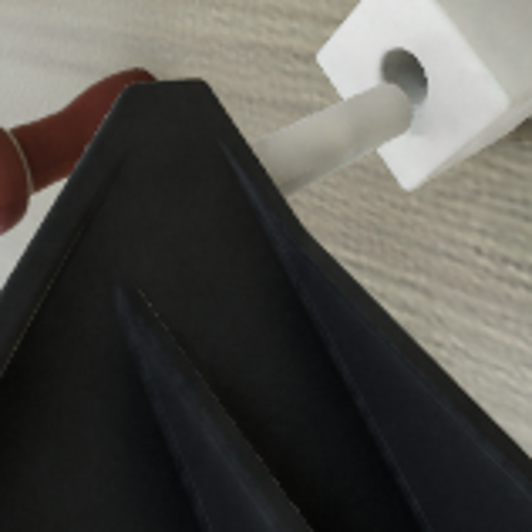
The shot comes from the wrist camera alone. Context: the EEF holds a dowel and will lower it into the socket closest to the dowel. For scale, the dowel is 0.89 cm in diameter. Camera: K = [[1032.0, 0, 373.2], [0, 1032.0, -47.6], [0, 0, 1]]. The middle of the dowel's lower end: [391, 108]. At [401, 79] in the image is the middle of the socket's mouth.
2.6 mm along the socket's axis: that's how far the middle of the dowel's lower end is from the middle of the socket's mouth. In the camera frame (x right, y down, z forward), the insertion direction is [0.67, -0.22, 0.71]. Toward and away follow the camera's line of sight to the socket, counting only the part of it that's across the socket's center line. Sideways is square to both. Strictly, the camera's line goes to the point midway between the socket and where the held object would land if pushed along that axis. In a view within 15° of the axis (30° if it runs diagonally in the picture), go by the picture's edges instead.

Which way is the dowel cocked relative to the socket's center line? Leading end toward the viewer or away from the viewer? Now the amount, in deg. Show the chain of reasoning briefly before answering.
If it were straight, the dowel would be seen about 47° from end-on
It's seen about 42° from end-on
Its back end leans 47 - 42 = 5° toward the viewer, so its leading end points away from the viewer
So: away, 5°
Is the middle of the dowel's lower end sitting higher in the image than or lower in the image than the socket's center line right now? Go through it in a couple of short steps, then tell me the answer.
Leading end at [391, 108], socket at [401, 79]
Gap along the axis ≈ 2.6 mm
Pushed straight in, it lands at [402, 103]
Its miss has a component of 21.9 px toward the bottom of the picture
Scale that way ≈ 6.26 px/mm
Offset = 21.9 / 6.26 = 3.5 mm
So: lower
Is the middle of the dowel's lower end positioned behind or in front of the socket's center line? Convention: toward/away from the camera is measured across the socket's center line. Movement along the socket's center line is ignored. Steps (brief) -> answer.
Leading end at [391, 108], socket at [401, 79]
Gap along the axis ≈ 2.6 mm
Pushed straight in, it lands at [402, 103]
Its miss has a component of 9.6 px away from the viewer
Scale that way ≈ 4.27 px/mm
Offset = 9.6 / 4.27 = 2.2 mm
So: behind
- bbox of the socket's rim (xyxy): [377, 48, 426, 109]
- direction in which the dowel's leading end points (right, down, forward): [0.61, -0.18, 0.77]
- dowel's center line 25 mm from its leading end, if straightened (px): [275, 166]
